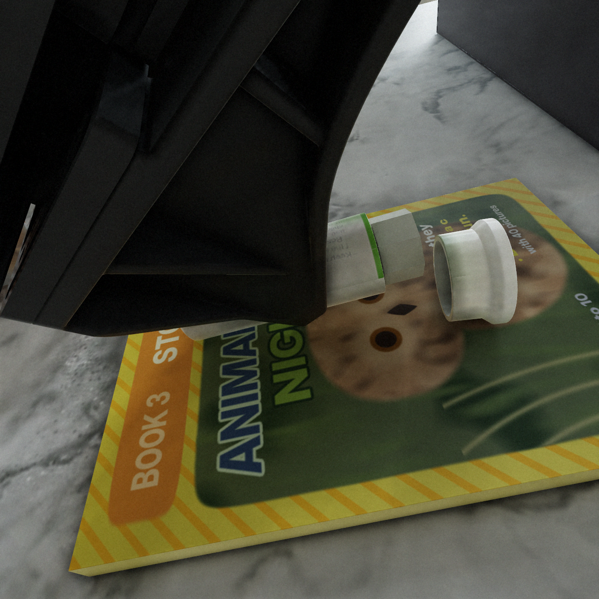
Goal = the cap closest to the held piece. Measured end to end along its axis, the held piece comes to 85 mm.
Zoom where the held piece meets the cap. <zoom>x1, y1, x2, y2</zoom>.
<zoom>250, 110, 510, 370</zoom>
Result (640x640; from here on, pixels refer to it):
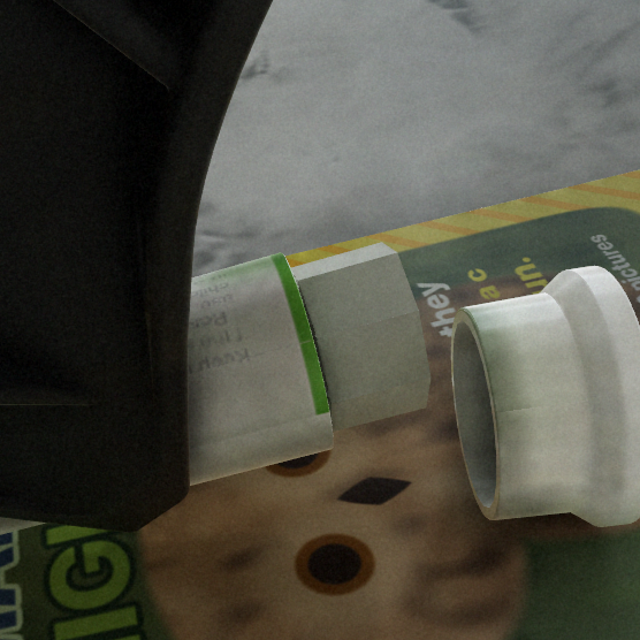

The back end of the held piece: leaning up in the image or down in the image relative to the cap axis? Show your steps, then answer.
Leading end at [404, 324]
20 mm back along its center line: [264, 362]
If it were straight, that would be at [261, 347]
The difference has a component of 15.6 px down in the image
At about 7.0 px/mm, that's 15.6 / 7.0 = 2.2 mm
Its back end leans asin(2.2 / 20) = 6° that way, so its leading end points up in the image
Answer: Down

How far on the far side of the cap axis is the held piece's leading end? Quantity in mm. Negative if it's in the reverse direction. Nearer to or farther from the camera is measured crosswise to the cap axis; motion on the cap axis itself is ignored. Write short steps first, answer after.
Leading end at [404, 324], cap at [473, 414]
Gap along the axis ≈ 6.7 mm
Pushed straight in, it lands at [454, 316]
Its miss has a component of 5.7 px away from the camera
Scale that way ≈ 1.32 px/mm
Offset = 5.7 / 1.32 = 4.3 mm
Answer: +4.3

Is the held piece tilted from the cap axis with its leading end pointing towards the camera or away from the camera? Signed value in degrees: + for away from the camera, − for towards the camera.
+4

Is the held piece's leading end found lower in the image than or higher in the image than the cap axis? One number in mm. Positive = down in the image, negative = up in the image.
-13.6
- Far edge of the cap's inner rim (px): [457, 412]
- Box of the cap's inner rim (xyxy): [453, 321, 496, 507]
